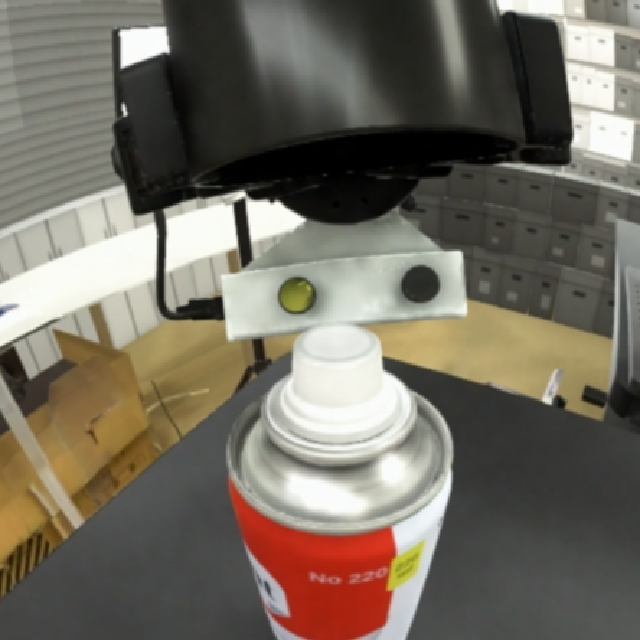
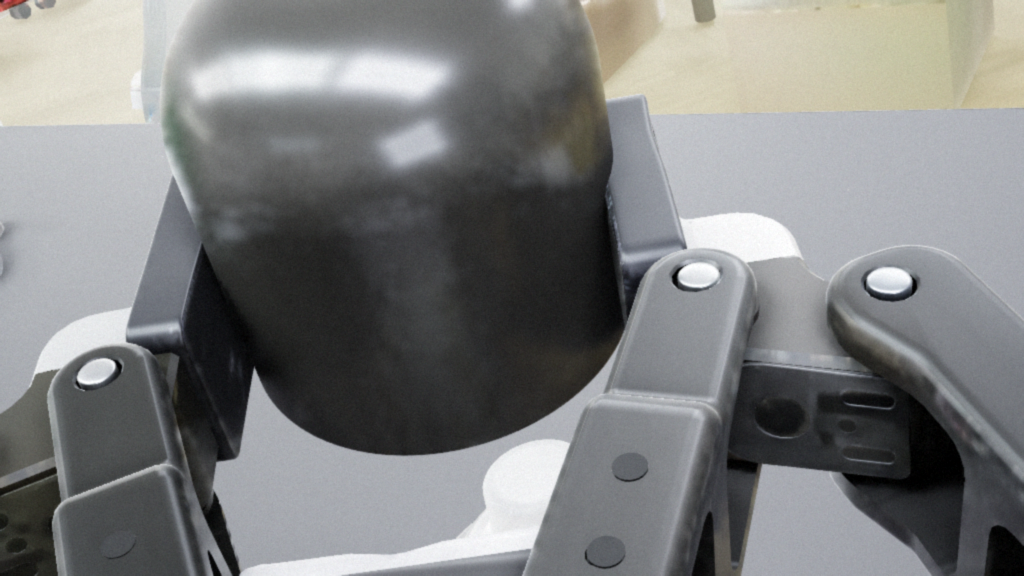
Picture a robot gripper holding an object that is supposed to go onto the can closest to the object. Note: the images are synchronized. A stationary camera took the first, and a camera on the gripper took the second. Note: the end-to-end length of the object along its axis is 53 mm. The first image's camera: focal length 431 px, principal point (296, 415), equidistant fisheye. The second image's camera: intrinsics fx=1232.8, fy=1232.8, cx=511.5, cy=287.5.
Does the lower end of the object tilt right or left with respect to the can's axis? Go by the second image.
Left

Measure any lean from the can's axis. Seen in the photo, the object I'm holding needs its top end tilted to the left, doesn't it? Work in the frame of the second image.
Yes

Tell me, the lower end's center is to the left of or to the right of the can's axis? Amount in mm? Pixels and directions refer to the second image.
Left, 5 mm

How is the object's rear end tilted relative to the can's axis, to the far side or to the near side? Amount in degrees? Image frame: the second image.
Near side, 11.8 degrees

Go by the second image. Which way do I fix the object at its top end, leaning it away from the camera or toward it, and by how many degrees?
Away from the camera, 11.8°

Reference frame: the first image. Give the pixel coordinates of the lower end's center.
(357, 159)

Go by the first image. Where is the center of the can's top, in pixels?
(336, 341)

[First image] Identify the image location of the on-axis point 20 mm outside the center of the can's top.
(332, 237)

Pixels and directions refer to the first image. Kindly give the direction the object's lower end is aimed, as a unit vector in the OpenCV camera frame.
[0.16, 0.88, 0.45]

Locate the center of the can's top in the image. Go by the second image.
(533, 472)

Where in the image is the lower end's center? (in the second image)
(441, 305)

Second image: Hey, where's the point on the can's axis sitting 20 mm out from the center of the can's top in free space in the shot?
(498, 369)

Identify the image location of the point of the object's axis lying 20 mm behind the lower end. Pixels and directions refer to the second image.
(410, 193)

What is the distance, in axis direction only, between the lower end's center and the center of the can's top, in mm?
33 mm

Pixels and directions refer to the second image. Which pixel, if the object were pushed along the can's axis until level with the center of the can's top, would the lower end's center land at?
(503, 483)

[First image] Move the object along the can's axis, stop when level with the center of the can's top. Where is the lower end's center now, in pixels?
(361, 338)

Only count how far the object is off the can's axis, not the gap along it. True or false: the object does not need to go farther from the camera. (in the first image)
True

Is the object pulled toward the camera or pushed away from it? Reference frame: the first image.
pushed
